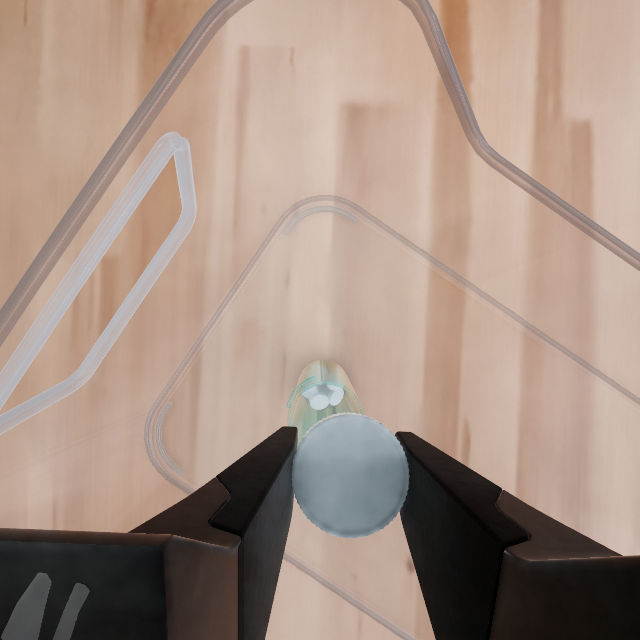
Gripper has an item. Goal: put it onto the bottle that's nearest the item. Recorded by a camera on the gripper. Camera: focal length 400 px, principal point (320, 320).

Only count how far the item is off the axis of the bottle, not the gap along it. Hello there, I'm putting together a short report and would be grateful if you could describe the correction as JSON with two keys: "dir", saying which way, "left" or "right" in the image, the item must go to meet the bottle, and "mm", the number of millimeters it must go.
{"dir": "left", "mm": 4.0}
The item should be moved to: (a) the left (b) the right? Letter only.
a
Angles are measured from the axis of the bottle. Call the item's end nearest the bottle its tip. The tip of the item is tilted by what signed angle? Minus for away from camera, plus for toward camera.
-11°
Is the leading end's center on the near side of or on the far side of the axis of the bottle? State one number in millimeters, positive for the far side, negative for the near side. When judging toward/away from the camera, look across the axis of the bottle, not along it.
6.1
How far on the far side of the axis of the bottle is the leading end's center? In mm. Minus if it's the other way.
6.1
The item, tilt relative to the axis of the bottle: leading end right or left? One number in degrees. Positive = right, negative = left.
-2
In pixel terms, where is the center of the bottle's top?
(326, 420)
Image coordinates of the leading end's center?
(348, 469)
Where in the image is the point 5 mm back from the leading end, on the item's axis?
(350, 473)
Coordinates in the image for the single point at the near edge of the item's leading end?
(339, 412)
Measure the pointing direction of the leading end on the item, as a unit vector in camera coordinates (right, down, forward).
[-0.01, 0.18, 0.98]
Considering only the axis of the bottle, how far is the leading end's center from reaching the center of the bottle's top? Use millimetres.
Hard to tell when looking along the axis: about 13 to 26 mm. A look from the side would settle it.
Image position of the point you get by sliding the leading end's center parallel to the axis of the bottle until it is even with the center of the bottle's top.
(342, 438)
